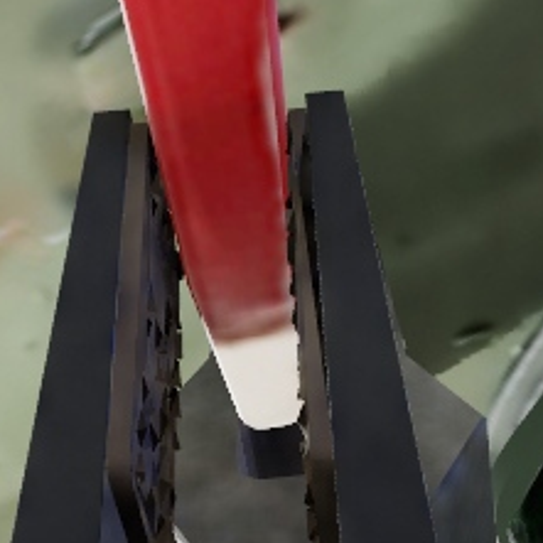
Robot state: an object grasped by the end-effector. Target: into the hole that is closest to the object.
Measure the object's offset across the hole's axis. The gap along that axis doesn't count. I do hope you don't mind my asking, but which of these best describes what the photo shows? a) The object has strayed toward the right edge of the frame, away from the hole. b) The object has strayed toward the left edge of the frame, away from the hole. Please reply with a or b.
b
